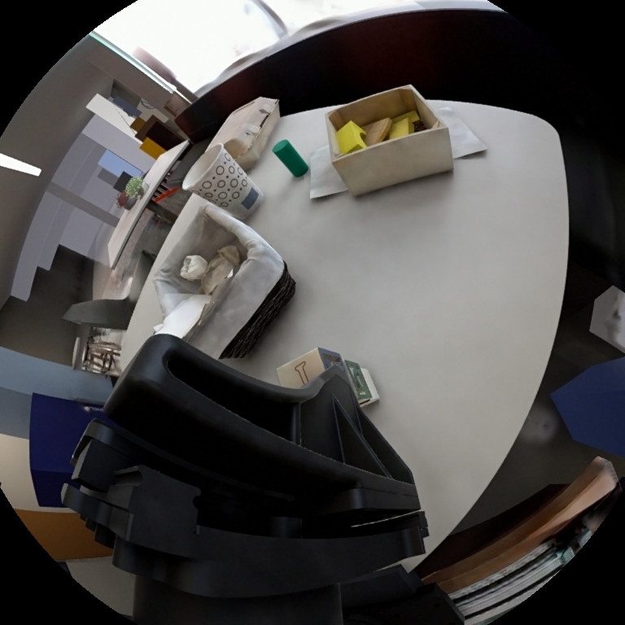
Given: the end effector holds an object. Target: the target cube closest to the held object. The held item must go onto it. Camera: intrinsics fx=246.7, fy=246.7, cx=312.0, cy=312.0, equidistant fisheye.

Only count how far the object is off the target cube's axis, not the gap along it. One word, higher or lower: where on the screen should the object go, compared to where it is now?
lower
